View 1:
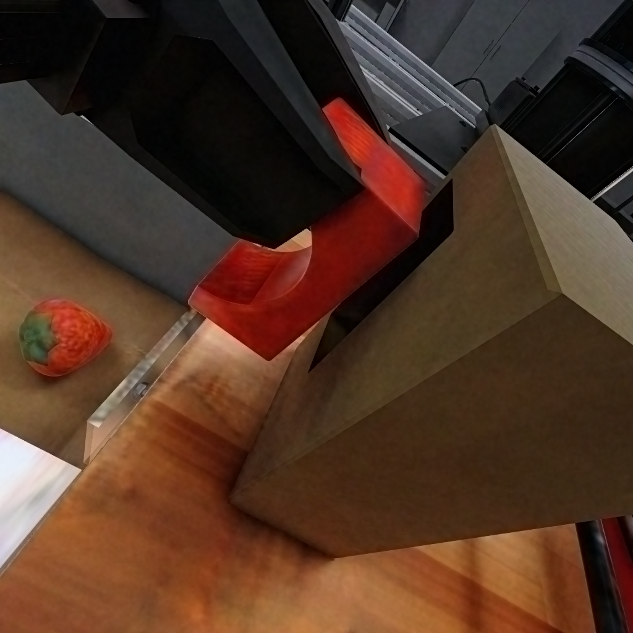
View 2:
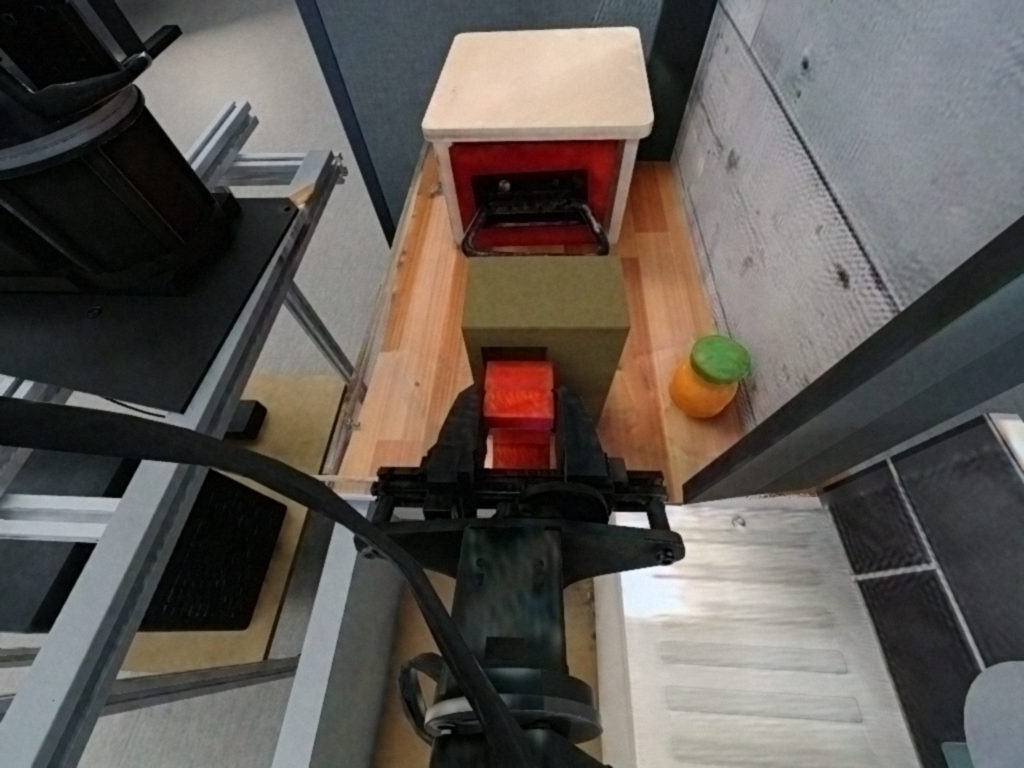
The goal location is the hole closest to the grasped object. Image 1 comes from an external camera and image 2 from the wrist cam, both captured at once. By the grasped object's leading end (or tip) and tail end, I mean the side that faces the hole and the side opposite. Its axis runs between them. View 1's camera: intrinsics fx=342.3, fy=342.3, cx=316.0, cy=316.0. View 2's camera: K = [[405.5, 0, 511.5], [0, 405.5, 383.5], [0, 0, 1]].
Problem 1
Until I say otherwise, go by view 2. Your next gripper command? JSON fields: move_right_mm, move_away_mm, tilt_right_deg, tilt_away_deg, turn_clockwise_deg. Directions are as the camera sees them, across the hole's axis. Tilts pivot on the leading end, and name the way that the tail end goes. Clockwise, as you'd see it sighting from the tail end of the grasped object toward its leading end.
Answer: {"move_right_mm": -2.8, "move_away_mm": -2.8, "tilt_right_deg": 1, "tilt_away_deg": 7, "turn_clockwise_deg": 0}
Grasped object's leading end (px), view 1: (340, 282)
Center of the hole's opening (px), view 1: (372, 286)
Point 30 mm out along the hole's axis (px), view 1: (281, 226)
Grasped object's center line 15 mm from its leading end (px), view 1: (298, 248)
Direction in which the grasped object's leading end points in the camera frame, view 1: [0.77, 0.60, 0.23]
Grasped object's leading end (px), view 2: (521, 400)
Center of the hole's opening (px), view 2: (516, 383)
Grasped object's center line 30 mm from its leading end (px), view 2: (519, 454)
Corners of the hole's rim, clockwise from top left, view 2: (480, 346), (548, 346), (544, 411), (491, 410)
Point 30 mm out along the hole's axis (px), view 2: (514, 438)
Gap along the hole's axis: 8.2 mm
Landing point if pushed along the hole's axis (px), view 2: (521, 386)
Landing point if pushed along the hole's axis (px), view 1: (364, 298)
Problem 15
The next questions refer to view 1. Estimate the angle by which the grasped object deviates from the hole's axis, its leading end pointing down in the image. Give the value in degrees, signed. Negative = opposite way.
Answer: 6
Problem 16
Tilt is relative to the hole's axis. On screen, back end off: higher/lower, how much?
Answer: Higher, 6°
